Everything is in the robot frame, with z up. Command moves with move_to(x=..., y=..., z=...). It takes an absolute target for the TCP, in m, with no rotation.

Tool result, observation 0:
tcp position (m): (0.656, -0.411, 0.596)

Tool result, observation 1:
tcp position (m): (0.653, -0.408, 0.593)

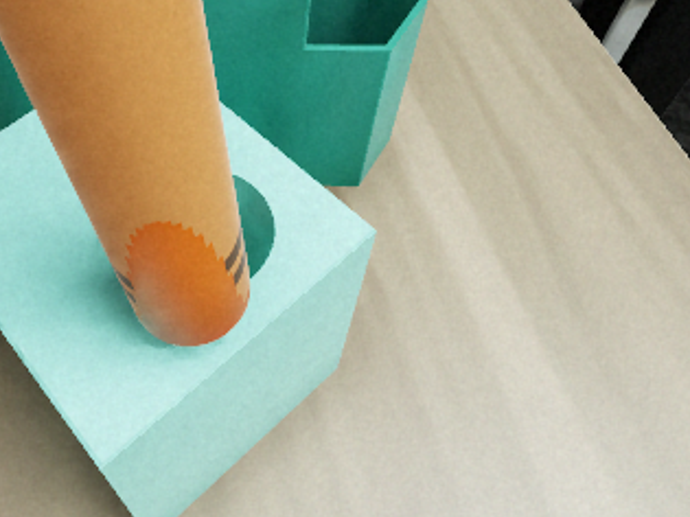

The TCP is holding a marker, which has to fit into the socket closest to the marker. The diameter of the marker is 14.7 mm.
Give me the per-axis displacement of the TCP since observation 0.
(-0.003, 0.003, -0.003)
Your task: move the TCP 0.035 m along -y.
move_to(x=0.653, y=-0.443, z=0.593)
